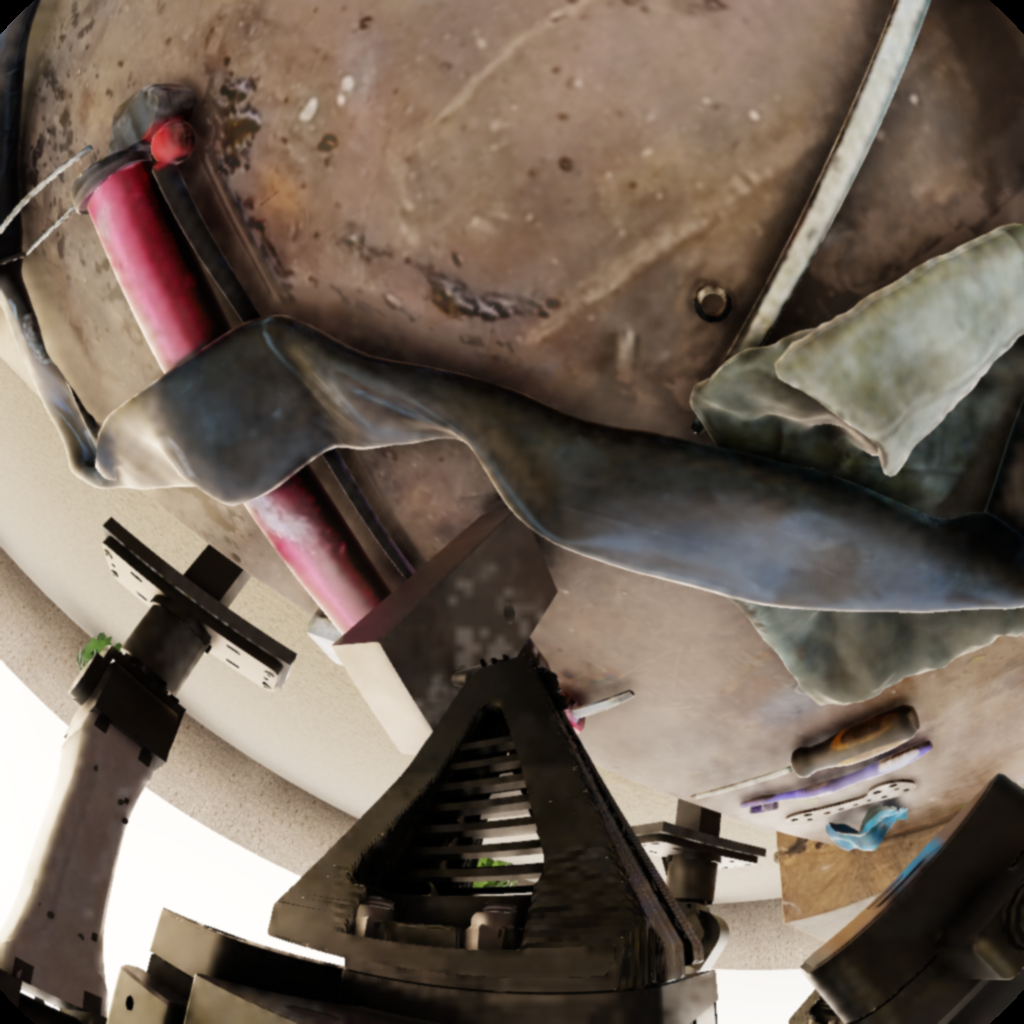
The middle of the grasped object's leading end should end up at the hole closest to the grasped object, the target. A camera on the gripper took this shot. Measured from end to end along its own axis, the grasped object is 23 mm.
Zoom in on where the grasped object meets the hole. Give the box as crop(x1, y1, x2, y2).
crop(410, 640, 510, 740)
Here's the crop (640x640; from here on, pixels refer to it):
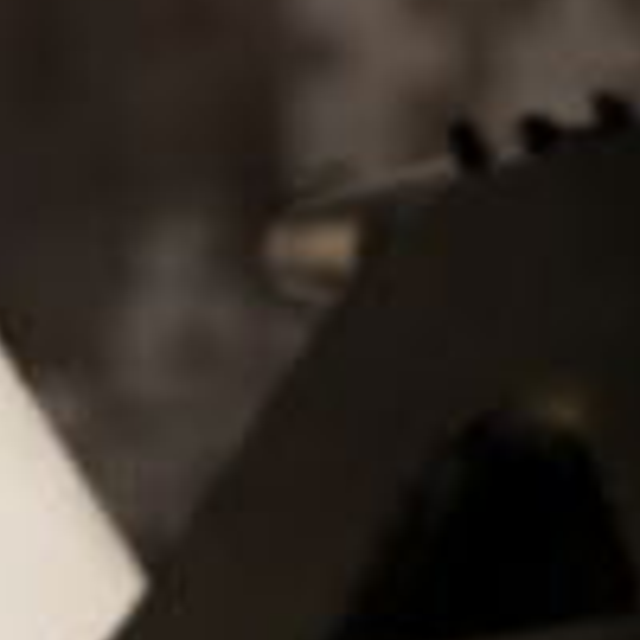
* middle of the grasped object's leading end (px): (288, 246)
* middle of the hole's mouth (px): (326, 245)
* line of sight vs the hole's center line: 51°
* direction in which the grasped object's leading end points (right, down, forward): [-0.83, 0.26, 0.49]
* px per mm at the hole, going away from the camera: 14.7
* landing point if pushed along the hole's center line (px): (273, 247)
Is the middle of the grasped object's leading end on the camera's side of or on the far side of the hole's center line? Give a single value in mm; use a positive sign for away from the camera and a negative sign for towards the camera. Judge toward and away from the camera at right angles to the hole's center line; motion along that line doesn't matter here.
-3.5
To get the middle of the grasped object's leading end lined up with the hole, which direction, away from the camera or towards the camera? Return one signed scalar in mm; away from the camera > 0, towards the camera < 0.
3.5
